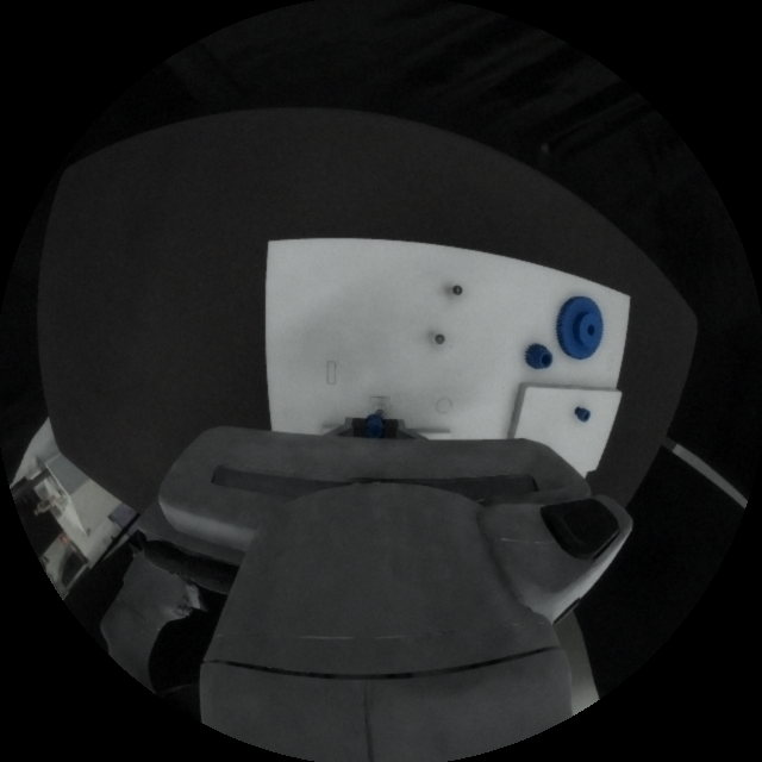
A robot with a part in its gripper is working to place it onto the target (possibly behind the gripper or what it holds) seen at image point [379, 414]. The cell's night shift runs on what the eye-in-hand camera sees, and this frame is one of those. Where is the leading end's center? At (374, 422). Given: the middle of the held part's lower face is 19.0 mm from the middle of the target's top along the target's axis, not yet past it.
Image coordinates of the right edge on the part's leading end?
(384, 421)
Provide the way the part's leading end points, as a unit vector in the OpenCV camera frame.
[-0.03, -0.35, 0.94]
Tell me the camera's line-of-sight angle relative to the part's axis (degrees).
30
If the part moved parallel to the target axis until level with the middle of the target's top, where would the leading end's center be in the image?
(374, 412)
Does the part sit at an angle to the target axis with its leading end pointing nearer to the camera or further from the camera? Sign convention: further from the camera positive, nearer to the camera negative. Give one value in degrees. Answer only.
-4
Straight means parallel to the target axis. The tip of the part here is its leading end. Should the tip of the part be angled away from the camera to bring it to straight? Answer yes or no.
yes
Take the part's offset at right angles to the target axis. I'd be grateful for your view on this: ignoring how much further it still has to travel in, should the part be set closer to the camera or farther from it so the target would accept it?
farther
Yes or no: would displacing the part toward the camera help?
No
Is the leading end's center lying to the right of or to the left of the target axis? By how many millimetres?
4.2 mm left
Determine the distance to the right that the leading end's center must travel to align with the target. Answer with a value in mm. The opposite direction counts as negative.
4.2
